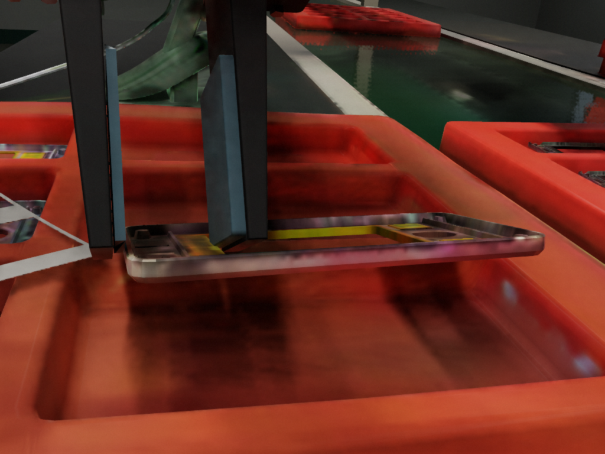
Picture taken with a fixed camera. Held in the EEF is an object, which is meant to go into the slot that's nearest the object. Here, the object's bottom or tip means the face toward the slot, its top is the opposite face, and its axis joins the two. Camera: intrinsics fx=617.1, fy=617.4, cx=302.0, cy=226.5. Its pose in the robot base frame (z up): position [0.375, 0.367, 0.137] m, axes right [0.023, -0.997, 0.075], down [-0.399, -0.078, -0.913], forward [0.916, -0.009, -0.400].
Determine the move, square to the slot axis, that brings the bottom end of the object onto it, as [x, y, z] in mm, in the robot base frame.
[-4.7, -0.2, 0.0]
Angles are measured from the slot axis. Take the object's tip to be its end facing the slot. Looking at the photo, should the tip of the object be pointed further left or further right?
It should be pointed further left.
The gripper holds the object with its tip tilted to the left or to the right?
The tip is tilted to the right.
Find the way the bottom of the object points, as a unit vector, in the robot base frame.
[-0.26, -0.08, -0.96]
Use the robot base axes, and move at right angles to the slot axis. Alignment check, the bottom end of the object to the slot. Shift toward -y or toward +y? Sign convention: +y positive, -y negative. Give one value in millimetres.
-0.2
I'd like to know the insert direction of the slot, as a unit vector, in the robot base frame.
[0.00, 0.00, -1.00]
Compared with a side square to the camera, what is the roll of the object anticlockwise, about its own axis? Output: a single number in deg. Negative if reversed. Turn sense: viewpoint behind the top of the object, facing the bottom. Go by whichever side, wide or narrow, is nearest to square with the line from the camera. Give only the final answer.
20
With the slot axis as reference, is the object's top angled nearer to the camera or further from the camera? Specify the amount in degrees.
Further, 15°
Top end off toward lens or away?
away
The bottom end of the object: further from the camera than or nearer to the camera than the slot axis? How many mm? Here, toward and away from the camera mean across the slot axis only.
Further, 4.7 mm
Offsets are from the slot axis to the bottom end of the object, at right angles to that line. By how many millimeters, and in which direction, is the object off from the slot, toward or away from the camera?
4.7 mm away from the camera
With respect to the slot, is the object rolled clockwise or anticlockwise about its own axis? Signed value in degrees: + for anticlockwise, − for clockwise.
5
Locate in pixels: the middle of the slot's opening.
(321, 312)
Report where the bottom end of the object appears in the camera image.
(325, 249)
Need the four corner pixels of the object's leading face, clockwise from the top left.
(120, 244), (443, 227), (554, 255), (129, 286)
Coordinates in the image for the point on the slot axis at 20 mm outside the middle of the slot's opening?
(328, 239)
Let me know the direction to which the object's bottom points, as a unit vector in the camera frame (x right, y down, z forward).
[0.00, 0.99, 0.14]
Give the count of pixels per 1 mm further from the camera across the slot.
2.1
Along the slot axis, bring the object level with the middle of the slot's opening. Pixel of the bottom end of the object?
(320, 302)
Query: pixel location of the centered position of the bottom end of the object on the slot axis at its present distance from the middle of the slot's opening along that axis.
(326, 258)
